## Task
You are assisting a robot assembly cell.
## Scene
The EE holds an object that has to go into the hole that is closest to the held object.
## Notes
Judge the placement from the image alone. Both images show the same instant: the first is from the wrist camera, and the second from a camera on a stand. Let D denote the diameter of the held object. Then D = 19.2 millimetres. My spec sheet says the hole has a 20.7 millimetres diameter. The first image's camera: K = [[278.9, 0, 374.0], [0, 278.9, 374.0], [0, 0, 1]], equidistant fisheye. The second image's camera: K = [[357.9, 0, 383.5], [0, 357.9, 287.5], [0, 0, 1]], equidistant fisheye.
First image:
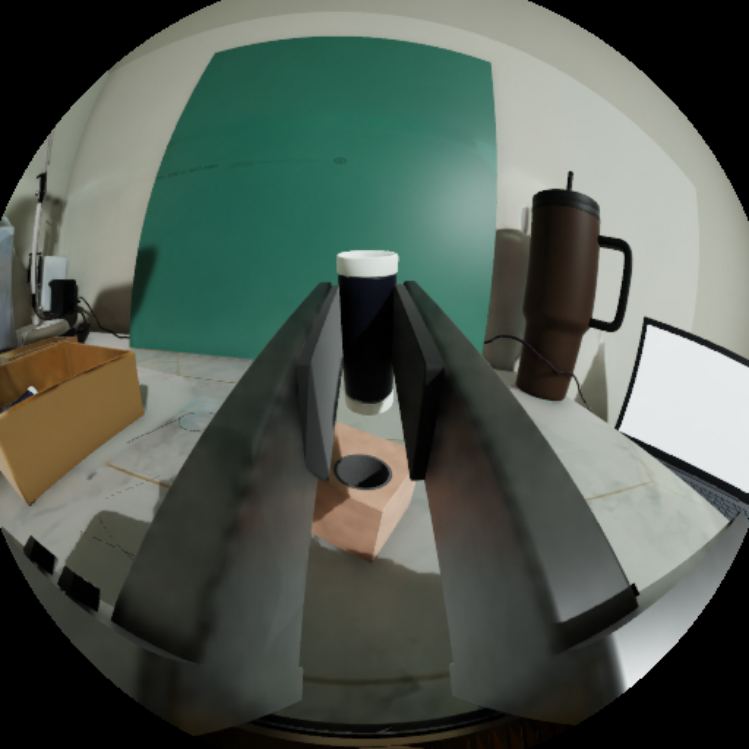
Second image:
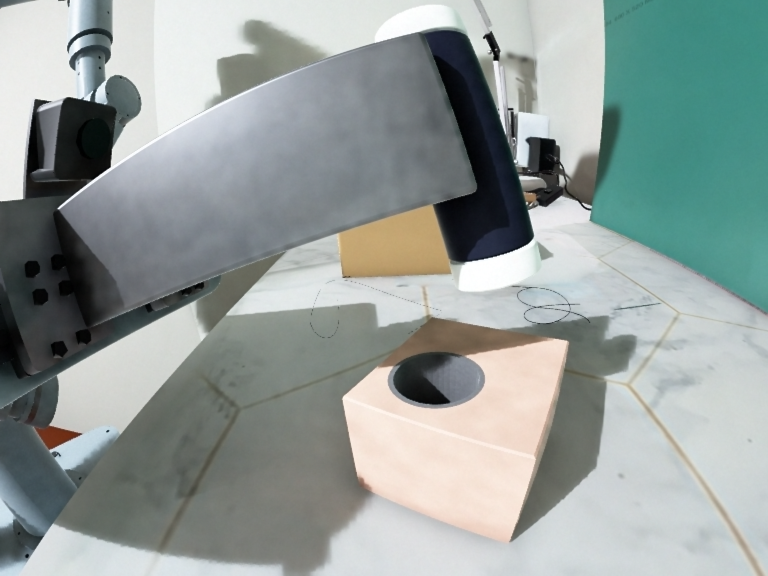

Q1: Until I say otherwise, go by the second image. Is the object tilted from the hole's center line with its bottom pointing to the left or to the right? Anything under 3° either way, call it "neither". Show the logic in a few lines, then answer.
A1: Bottom at (498, 276)
50 mm back along its center line: (427, 53)
If it were straight, that would be at (488, 36)
The difference has a component of 62.4 px to the left
At about 4.91 px/mm, that's 62.4 / 4.91 = 12.7 mm
Its upper end leans asin(12.7 / 50) = 15° that way, so its bottom points to the right
Final answer: right
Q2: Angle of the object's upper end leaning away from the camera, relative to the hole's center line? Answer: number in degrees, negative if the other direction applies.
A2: 6
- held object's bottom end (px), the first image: (368, 400)
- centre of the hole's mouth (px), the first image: (363, 470)
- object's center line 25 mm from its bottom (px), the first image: (368, 344)
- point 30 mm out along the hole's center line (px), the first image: (372, 403)
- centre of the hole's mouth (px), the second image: (436, 377)
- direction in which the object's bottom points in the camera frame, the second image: [0.30, 0.93, 0.20]
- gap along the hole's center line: 24.7 mm
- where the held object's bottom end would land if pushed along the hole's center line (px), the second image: (493, 372)
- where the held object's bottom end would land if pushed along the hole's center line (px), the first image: (362, 451)
